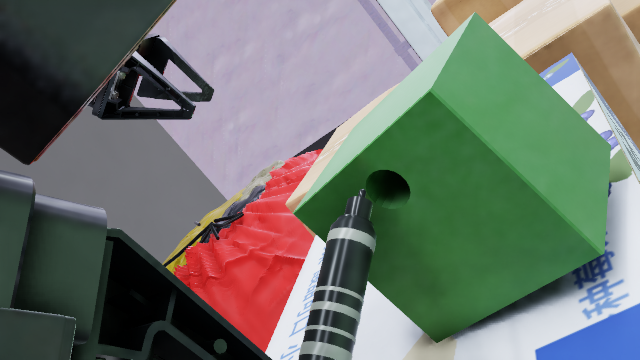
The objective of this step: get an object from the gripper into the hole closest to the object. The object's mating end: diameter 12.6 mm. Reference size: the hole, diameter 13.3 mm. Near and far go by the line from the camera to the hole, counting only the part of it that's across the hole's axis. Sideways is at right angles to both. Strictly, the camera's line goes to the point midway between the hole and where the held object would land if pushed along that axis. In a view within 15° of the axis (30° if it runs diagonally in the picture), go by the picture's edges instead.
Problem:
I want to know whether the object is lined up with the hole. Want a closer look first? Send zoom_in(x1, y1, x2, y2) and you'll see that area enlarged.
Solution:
zoom_in(210, 80, 490, 360)
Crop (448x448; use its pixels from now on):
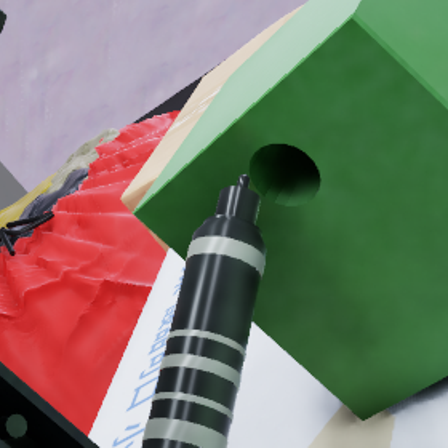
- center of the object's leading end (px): x=245, y=174
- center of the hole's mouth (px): x=284, y=175
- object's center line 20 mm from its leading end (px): x=221, y=281
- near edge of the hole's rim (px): x=299, y=149
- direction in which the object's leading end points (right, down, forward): [0.22, -0.85, 0.47]
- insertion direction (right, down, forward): [0.37, -0.53, 0.77]
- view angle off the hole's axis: 38°
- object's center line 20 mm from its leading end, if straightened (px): x=204, y=243
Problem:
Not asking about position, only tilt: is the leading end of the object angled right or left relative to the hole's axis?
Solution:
left
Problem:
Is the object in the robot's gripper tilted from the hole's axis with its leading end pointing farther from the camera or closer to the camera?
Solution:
closer
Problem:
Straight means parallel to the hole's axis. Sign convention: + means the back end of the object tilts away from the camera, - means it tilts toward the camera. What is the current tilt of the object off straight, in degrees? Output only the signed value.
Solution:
+22
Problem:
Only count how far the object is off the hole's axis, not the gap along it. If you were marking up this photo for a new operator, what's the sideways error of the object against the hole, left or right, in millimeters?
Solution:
Left, 6.0 mm
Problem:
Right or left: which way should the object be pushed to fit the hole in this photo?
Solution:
It should be pushed to the right.
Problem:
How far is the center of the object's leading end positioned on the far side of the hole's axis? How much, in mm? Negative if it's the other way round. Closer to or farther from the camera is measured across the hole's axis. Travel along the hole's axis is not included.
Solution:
-3.0
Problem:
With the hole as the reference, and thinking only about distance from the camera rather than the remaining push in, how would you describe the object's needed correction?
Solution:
Further from the camera
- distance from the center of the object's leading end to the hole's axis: 6.7 mm
